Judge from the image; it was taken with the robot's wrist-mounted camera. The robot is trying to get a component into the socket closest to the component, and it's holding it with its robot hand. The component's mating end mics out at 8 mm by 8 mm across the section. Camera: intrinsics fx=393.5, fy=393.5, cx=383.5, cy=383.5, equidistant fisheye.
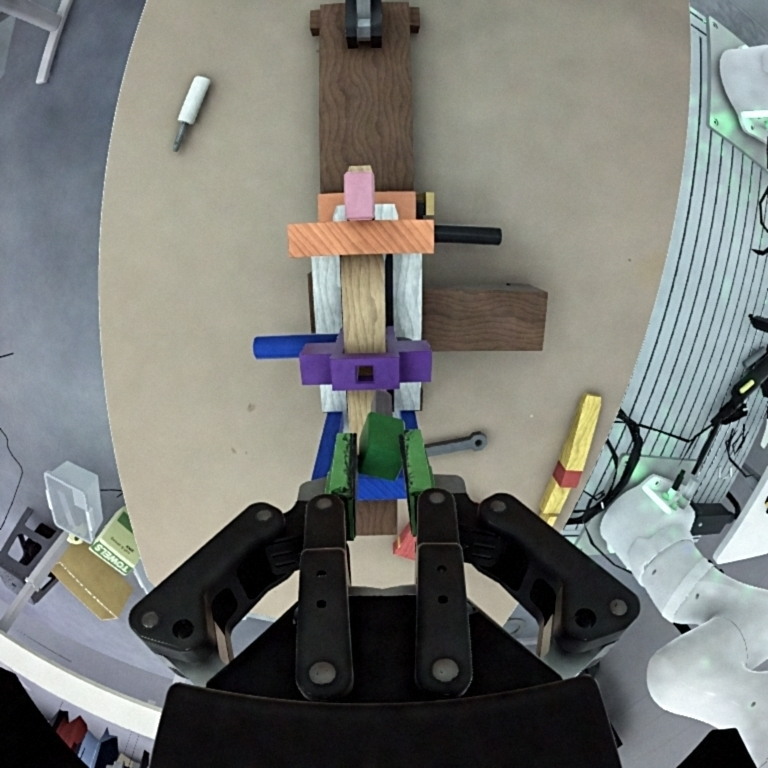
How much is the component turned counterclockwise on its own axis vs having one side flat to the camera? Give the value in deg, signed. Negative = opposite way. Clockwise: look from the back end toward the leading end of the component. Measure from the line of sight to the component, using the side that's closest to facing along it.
-18
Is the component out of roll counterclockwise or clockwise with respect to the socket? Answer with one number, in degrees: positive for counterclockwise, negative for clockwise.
-19
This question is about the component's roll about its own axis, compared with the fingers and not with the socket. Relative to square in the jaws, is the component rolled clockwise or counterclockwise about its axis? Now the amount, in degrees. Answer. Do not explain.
Clockwise, 19 deg
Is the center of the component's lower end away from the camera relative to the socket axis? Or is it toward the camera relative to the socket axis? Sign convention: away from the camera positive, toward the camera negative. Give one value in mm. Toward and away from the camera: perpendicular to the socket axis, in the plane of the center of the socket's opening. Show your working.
Leading end at (381, 394), socket at (365, 374)
Gap along the axis ≈ 16.1 mm
Pushed straight in, it lands at (380, 382)
Its miss has a component of 7.4 px away from the camera
Scale that way ≈ 1.78 px/mm
Offset = 7.4 / 1.78 = 4.2 mm
=> 4.2
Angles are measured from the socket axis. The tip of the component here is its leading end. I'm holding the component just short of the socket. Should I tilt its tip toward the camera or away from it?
Away from the camera.
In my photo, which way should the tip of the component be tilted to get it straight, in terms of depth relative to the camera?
Away from the camera
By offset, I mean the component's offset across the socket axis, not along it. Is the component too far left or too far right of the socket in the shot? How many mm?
Right, 8.2 mm
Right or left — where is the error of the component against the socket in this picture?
Right
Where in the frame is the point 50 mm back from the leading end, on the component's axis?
(382, 462)
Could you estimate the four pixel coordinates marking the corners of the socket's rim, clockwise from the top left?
(355, 366), (373, 365), (374, 382), (356, 382)
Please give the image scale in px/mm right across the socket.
1.9
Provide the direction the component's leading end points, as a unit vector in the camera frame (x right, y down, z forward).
[-0.02, -0.50, 0.87]
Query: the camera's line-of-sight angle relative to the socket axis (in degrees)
21 deg
